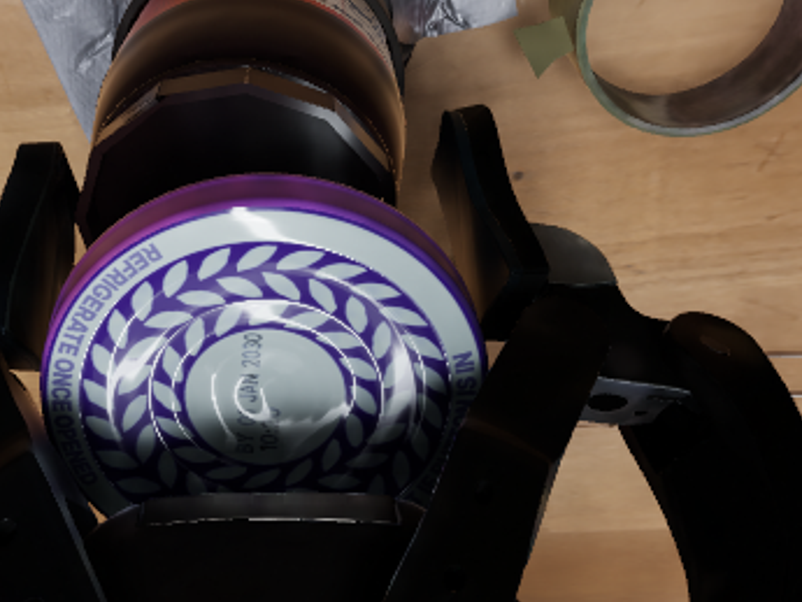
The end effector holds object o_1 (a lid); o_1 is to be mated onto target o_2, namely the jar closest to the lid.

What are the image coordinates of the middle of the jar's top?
(235, 231)
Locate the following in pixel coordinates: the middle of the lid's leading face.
(264, 370)
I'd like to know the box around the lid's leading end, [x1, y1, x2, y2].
[47, 171, 479, 534]
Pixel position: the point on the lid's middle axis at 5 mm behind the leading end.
(265, 392)
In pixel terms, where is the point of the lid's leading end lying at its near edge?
(284, 171)
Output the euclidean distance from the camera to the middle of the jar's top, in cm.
13.7 cm
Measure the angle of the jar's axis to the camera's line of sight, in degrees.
36
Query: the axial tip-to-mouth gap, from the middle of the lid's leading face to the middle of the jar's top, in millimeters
27.5
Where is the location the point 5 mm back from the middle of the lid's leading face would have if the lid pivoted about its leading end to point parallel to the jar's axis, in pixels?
(262, 395)
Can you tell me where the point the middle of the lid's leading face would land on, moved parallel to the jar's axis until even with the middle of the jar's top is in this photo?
(271, 260)
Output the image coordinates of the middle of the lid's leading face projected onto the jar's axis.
(221, 337)
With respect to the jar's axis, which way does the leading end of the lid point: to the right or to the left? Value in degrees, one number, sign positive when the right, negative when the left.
-3
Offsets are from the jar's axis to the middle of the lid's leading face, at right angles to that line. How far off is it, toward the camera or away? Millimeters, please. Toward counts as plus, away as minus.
-5.8 mm
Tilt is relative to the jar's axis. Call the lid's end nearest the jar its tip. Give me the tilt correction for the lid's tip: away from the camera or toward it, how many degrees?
Toward the camera, 8°
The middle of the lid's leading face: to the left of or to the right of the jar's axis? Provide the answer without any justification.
right
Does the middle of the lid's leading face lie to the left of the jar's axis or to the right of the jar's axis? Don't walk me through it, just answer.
right
